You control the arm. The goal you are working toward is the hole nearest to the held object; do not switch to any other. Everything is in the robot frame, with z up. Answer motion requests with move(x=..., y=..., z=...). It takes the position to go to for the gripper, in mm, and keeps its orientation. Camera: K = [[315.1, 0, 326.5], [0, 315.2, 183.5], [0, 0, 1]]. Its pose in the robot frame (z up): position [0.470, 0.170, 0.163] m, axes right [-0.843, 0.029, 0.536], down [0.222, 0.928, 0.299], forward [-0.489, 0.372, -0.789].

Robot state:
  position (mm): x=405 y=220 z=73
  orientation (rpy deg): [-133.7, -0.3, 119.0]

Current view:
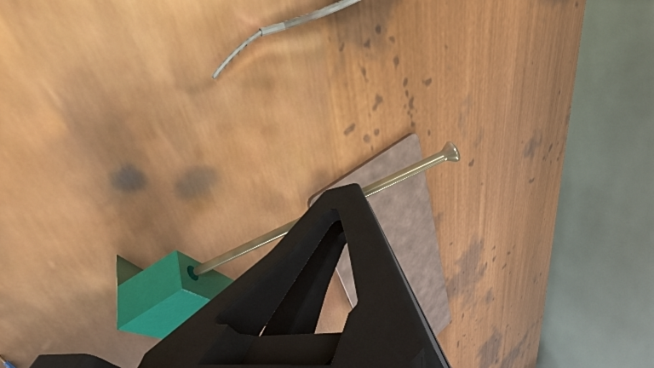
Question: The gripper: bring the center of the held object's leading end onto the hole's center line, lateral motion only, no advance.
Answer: move(x=406, y=219, z=74)
